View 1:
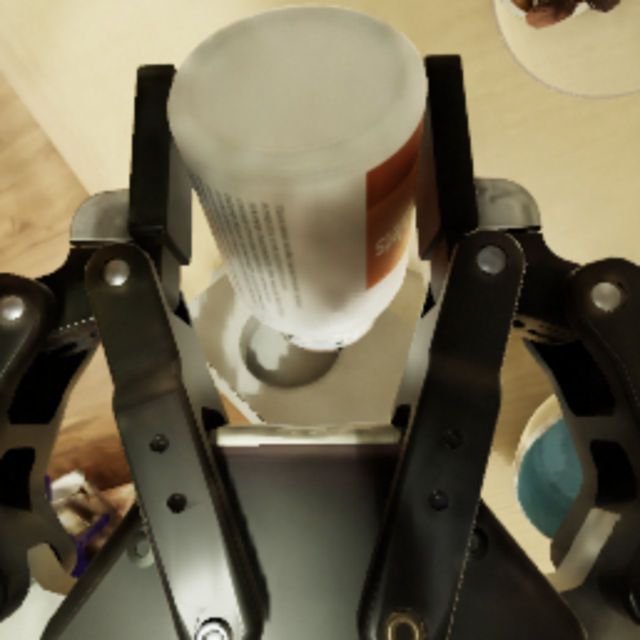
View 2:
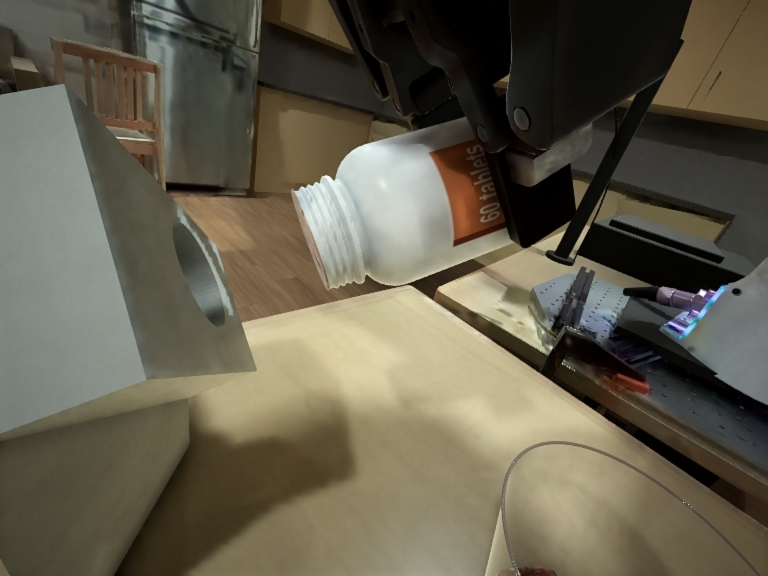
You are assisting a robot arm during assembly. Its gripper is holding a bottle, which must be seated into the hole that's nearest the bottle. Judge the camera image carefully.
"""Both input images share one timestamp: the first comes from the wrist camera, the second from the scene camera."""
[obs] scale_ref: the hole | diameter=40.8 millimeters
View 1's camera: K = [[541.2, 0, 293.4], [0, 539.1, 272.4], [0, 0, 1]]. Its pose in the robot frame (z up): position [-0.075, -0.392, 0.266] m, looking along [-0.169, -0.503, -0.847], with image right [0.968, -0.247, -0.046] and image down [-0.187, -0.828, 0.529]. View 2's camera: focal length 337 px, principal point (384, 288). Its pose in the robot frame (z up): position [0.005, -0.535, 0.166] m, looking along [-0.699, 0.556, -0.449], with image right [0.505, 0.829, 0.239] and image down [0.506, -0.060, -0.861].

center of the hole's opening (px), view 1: (290, 340)
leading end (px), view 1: (322, 301)
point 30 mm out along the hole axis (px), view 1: (279, 300)
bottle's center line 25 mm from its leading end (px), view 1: (317, 258)
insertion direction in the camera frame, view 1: [0.11, 0.56, 0.82]
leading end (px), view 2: (309, 241)
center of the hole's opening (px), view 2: (201, 275)
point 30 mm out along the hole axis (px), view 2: (282, 250)
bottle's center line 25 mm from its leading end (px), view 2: (376, 220)
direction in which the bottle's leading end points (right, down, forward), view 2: [-0.91, 0.35, -0.22]
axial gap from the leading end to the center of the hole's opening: 39.9 mm
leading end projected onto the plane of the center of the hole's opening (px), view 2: (188, 279)
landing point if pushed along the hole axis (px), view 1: (330, 355)
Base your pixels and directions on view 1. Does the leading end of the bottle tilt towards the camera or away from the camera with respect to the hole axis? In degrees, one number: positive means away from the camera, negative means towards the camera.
1
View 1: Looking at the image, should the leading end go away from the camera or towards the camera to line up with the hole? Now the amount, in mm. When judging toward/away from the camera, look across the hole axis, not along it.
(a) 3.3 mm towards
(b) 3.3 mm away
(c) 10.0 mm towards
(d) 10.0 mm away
d
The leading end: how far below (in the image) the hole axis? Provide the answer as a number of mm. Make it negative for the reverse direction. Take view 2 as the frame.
0.0
